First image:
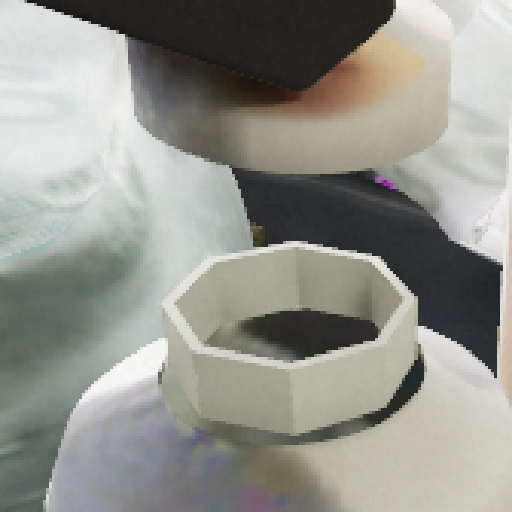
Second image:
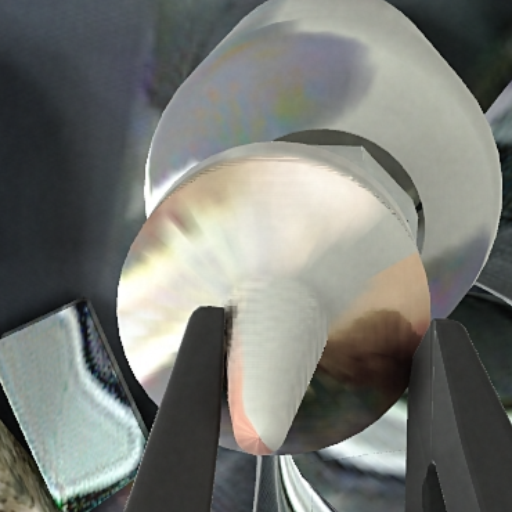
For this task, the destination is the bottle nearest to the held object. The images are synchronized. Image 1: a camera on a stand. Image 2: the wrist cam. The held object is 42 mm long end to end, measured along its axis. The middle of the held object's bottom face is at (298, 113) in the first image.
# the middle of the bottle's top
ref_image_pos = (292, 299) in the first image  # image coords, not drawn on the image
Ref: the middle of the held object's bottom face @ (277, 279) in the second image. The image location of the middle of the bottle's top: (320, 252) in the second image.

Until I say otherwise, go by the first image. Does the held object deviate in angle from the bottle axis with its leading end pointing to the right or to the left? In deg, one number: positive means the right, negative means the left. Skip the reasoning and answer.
-1
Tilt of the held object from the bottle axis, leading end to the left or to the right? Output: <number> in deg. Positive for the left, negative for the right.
1
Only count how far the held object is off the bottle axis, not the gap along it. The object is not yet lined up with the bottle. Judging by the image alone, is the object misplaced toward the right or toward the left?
Toward the right
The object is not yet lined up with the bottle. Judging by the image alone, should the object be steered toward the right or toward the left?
Toward the left
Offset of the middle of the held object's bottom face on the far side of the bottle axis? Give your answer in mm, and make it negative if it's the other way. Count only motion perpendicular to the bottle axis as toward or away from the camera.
6.8
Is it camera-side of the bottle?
No.
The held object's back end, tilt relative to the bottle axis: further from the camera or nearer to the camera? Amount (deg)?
0°
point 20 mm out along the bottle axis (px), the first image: (283, 161)
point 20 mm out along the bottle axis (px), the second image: (320, 301)
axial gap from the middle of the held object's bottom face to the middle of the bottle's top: 23.4 mm
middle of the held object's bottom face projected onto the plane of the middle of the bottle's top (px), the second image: (284, 225)
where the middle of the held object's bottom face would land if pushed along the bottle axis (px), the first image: (307, 272)
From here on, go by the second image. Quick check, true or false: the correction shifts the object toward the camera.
False
